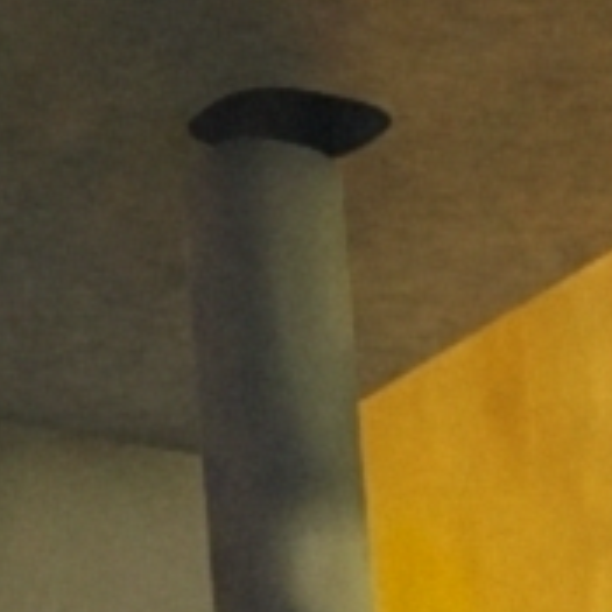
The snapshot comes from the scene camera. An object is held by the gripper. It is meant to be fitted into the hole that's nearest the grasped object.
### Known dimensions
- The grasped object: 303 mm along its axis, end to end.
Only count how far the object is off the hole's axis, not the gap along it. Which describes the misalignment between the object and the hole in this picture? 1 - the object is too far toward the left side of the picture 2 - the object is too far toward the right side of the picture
1

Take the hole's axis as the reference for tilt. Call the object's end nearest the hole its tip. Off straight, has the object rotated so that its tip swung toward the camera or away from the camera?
Away from the camera

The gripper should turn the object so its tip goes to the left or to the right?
So the tip goes to the right.

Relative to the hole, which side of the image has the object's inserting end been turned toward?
Left
